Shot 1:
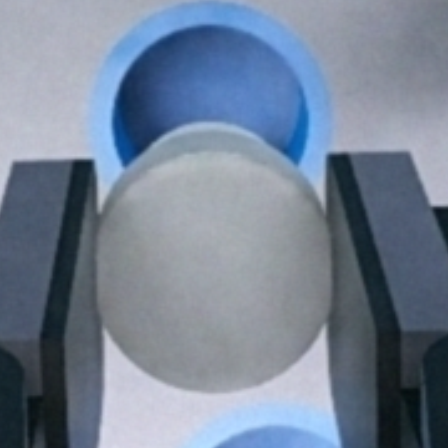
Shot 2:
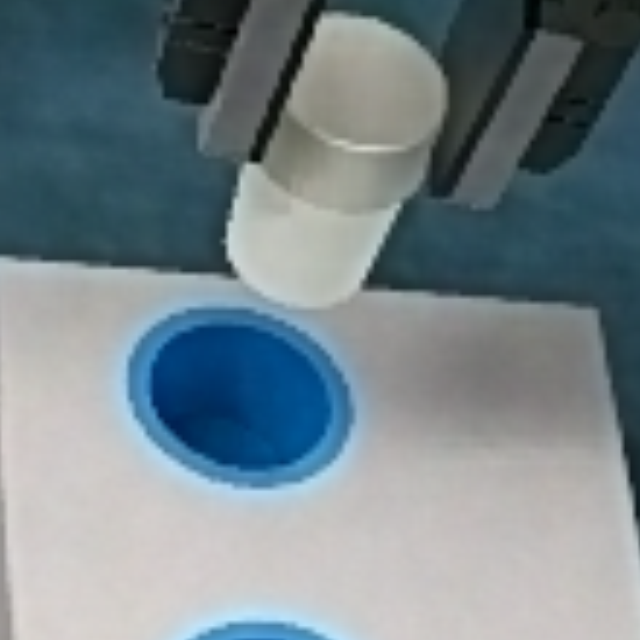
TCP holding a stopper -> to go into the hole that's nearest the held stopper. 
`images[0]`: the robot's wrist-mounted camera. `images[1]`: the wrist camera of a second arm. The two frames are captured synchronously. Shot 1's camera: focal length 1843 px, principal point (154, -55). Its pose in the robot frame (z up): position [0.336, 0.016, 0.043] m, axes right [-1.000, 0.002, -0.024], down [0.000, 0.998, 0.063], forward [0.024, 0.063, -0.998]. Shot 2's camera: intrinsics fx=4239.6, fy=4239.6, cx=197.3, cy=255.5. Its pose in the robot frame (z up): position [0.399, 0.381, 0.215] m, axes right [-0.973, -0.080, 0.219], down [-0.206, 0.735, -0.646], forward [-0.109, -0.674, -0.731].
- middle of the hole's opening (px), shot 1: (210, 122)
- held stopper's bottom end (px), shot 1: (209, 203)
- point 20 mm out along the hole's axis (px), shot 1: (211, 153)
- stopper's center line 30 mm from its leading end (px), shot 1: (213, 274)
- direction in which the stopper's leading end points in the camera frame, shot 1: [0.02, -0.06, 1.00]
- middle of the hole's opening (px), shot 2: (240, 395)
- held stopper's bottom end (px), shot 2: (294, 256)
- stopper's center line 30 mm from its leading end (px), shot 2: (360, 78)
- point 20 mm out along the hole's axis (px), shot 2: (278, 289)
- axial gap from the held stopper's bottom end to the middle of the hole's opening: 29.6 mm
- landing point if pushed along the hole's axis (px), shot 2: (236, 415)
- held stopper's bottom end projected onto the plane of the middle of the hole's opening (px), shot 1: (208, 151)
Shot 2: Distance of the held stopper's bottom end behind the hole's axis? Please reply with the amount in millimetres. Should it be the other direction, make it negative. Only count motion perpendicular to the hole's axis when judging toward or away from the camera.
-3.3
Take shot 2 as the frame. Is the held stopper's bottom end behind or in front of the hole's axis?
in front
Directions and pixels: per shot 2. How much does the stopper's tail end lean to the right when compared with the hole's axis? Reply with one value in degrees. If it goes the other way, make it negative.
0.2
